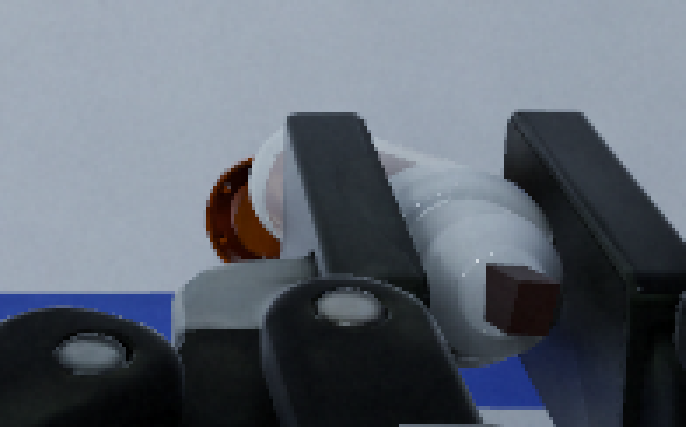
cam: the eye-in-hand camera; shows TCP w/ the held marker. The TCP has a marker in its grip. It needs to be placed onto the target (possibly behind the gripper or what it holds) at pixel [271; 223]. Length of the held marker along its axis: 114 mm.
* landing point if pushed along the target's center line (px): x=311, y=180
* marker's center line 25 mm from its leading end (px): x=342, y=201
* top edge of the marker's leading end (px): x=313, y=119
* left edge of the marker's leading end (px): x=249, y=184
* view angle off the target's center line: 7.2°
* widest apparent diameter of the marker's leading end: 129 px
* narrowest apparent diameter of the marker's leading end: 127 px
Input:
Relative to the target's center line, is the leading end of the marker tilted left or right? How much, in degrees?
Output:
4.9° left
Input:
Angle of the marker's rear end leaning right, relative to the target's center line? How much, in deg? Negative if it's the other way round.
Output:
+4.9
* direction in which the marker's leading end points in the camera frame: [-0.01, 0.02, 1.00]
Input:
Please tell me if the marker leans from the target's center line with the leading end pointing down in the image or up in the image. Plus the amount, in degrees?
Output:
1.0° down
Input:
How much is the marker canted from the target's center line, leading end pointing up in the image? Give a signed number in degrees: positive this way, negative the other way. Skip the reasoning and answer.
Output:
-1.0
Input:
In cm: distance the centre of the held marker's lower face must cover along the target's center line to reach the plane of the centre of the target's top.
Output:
Unclear when looking along the axis: roughly 0.00 to 2.10 cm. A side view would settle it.
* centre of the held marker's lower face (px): x=313, y=184
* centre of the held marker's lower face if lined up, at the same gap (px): x=272, y=227
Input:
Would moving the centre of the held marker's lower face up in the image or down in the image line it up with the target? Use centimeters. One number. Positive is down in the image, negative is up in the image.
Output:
+0.59
